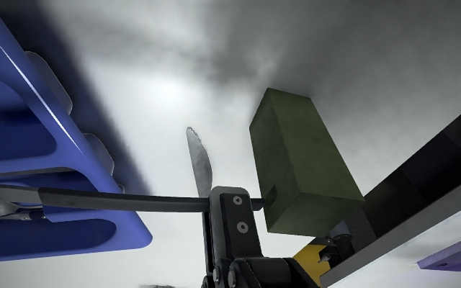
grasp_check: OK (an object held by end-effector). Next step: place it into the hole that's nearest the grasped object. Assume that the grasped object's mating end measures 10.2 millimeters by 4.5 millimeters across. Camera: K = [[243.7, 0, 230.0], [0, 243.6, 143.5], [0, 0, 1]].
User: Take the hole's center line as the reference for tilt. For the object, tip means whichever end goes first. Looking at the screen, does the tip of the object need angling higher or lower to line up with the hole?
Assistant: Lower
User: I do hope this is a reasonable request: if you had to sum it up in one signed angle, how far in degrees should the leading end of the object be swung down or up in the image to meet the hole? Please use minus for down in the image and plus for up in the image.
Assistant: -4°
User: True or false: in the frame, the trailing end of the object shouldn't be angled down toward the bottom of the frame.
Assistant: True
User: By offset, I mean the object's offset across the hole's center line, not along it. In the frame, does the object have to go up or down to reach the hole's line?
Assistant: It has to go up in the frame.
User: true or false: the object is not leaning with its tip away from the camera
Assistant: false
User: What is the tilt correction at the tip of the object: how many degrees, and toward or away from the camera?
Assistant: 4° toward the camera
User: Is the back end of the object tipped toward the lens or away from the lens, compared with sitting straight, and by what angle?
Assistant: Toward the lens, 4°
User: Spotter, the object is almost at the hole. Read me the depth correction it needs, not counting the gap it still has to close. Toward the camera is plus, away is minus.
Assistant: +5.2 mm
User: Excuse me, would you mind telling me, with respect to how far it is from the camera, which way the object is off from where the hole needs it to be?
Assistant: Too far from the camera
